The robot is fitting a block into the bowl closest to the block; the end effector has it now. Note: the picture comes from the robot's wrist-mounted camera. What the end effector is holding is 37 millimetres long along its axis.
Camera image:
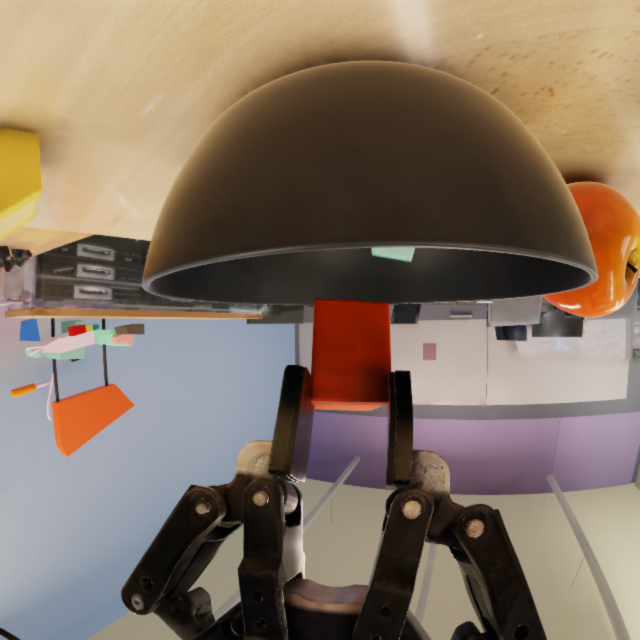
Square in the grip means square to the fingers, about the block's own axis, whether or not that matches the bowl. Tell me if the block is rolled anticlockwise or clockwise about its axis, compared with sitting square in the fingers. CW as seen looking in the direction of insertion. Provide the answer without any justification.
Clockwise
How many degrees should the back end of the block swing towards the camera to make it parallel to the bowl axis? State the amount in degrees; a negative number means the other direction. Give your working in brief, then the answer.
If it were straight, the block would be seen about 89° from end-on
It's seen about 69° from end-on
Its back end leans 89 - 69 = 20° nearer to the camera, so its leading end points further from the camera
Final answer: -20
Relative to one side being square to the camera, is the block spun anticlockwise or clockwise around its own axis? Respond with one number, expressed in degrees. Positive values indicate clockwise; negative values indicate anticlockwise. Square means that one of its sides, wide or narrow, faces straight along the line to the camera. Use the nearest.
+6
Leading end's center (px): (347, 317)
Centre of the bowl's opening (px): (370, 293)
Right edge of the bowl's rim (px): (550, 293)
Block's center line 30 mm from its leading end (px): (345, 389)
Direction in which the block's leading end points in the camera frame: [0.04, -0.94, 0.35]
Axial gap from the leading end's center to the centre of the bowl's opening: 9.3 mm
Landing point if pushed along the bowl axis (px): (346, 294)
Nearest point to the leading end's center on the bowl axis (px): (370, 316)
